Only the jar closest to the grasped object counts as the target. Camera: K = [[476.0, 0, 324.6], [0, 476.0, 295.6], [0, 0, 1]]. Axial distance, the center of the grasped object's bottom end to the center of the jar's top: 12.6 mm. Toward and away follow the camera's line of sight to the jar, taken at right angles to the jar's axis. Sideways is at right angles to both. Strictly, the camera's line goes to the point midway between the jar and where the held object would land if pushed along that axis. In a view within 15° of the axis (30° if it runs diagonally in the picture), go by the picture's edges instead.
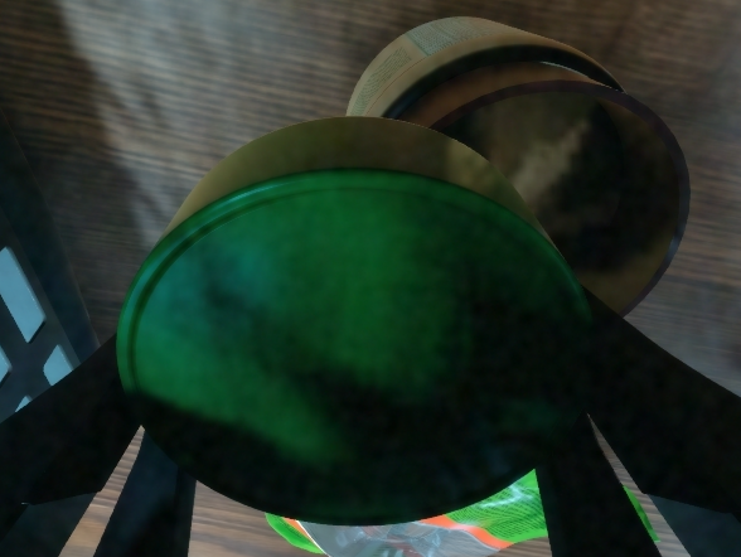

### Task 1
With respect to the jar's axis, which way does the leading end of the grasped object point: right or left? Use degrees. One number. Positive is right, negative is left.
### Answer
1
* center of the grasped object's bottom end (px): (350, 310)
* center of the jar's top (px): (517, 248)
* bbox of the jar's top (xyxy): [361, 78, 687, 364]
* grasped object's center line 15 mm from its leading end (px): (349, 368)
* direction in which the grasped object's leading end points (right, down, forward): [0.05, -0.56, 0.83]
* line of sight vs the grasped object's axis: 35°
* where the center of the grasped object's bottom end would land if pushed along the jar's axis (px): (349, 273)
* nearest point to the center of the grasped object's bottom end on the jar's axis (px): (540, 284)
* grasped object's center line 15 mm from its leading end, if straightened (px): (351, 368)
